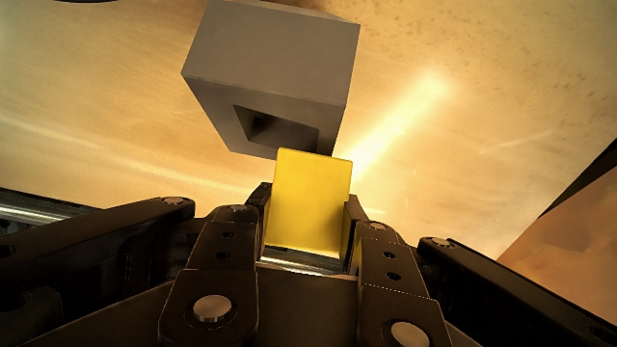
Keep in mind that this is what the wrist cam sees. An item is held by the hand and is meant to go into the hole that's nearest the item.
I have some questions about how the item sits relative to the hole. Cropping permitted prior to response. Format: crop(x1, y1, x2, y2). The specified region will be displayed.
crop(170, 30, 470, 330)
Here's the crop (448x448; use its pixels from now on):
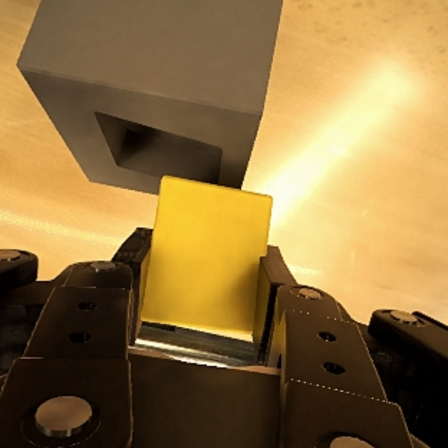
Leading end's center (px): [217, 195]
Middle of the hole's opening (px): [164, 158]
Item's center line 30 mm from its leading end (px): [204, 290]
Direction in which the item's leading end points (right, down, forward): [0.15, -0.98, 0.15]
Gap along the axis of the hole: 5 mm
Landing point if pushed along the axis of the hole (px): [220, 182]
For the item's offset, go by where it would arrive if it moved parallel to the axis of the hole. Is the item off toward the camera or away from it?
away
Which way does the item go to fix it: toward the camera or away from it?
Toward the camera, 9 mm.
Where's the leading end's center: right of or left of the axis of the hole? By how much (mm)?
Right, 19 mm
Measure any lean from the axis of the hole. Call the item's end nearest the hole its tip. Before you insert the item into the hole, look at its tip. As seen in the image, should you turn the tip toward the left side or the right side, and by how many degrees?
The right side, 4 degrees
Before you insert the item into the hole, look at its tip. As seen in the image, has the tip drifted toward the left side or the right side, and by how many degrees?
The left side, 4 degrees
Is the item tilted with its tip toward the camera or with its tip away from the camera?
It's tilted 9° with its tip toward the camera.
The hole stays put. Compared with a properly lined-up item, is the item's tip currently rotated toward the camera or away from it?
The tip is rotated 9° toward the camera.
